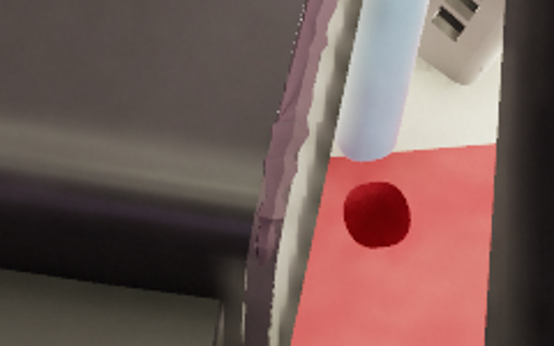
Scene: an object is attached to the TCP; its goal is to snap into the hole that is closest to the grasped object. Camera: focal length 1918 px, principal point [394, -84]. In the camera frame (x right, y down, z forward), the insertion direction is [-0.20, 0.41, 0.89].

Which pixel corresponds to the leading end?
[365, 135]
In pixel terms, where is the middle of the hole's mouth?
[377, 214]
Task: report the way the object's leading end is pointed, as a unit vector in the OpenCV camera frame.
[-0.07, 0.42, 0.91]
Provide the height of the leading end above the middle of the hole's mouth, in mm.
9.7 mm
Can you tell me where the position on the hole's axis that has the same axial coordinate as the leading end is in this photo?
[392, 192]
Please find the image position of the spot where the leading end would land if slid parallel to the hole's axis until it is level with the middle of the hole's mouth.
[350, 159]
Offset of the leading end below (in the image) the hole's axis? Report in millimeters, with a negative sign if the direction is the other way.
-7.0
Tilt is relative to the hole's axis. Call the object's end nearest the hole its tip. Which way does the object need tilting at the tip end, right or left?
Left
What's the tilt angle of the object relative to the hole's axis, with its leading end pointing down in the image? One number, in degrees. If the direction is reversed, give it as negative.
0
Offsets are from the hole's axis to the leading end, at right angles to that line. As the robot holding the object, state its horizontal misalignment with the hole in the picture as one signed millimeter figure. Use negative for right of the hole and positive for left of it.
+3.4 mm
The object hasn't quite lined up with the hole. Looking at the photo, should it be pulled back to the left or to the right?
It should be pulled back to the right.
